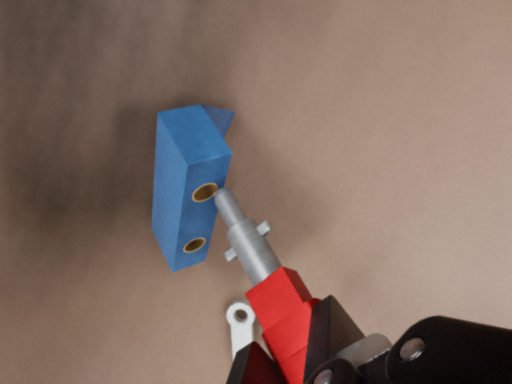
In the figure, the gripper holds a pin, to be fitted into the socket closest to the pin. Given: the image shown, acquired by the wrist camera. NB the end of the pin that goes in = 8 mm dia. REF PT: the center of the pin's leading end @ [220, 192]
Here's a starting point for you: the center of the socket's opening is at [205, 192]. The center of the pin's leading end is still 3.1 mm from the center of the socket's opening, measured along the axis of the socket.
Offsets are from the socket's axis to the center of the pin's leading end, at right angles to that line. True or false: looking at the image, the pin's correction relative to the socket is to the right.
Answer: False

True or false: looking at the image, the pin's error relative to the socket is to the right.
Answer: True

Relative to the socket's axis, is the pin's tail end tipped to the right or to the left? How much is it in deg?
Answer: left, 1°

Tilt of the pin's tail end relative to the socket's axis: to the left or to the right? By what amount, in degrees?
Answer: left, 1°

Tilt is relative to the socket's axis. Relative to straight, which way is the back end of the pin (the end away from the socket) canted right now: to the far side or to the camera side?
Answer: Camera side

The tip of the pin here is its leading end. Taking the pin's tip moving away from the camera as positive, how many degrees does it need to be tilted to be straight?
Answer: -2°
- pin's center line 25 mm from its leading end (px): [249, 243]
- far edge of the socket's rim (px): [208, 197]
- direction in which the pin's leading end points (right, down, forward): [-0.45, -0.73, 0.51]
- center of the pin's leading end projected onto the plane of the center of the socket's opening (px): [217, 186]
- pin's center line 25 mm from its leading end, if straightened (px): [251, 244]
